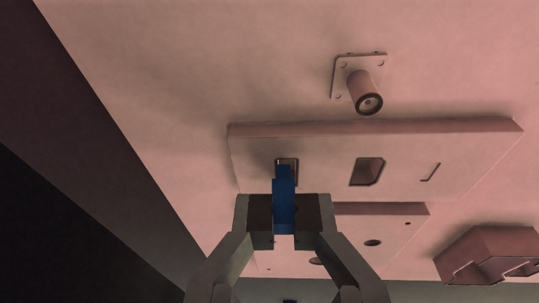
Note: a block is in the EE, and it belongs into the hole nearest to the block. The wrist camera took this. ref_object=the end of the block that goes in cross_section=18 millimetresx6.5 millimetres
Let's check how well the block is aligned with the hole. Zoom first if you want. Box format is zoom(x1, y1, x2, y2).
zoom(200, 140, 330, 270)
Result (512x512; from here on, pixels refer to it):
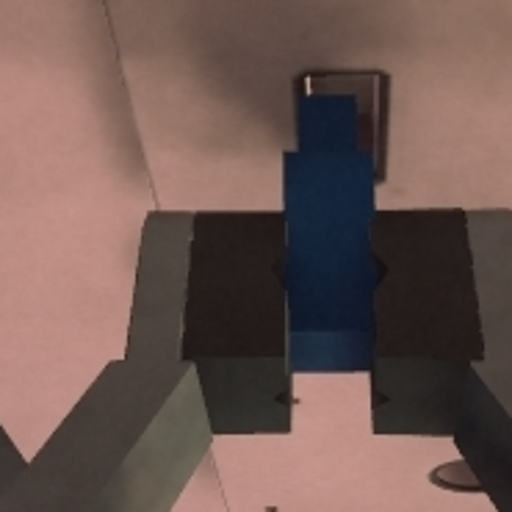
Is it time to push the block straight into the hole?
No. Move the block 1.7 mm right and 1.8 mm to the far side. Then guide it straight in.
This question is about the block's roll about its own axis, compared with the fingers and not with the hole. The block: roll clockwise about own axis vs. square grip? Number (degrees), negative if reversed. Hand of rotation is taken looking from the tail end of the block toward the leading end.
-1
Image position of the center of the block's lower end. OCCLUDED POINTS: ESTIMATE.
[329, 142]
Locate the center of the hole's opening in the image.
[343, 131]
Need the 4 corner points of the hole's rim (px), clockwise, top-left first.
[305, 77], [381, 76], [377, 179], [310, 179]
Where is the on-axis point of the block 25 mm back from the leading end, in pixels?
[333, 345]
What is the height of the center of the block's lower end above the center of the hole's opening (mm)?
3.0 mm
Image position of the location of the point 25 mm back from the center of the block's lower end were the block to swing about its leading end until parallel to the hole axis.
[330, 344]
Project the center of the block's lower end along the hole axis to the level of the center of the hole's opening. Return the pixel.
[329, 122]
